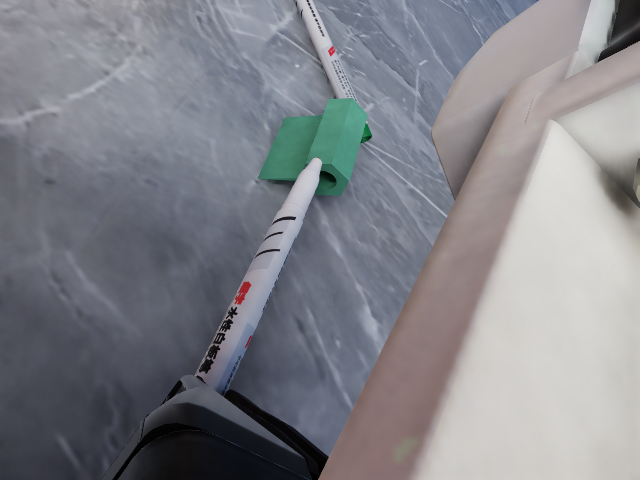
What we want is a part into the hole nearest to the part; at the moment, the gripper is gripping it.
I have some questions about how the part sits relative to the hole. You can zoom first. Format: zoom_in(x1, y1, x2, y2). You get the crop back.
zoom_in(240, 90, 380, 230)
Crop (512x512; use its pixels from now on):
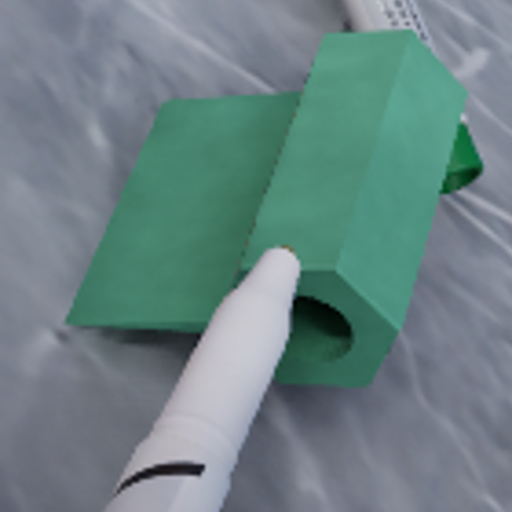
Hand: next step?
Tilt the part's rear end 5° right, pivoting on its leading end. Move the part 4.7 mm right and 12.5 mm to the far side. Then slide it straight in.
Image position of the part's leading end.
(289, 247)
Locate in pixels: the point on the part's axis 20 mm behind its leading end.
(226, 378)
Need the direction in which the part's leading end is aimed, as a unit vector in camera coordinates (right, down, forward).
[0.32, -0.77, 0.55]
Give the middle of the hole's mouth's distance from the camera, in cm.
18.8 cm
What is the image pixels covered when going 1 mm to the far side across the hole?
5.6
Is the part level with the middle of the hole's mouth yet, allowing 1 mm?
yes
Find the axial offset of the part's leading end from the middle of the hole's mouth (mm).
0.4
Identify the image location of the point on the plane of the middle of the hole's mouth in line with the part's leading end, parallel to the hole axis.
(289, 245)
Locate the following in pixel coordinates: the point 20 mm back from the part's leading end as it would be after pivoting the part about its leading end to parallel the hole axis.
(241, 385)
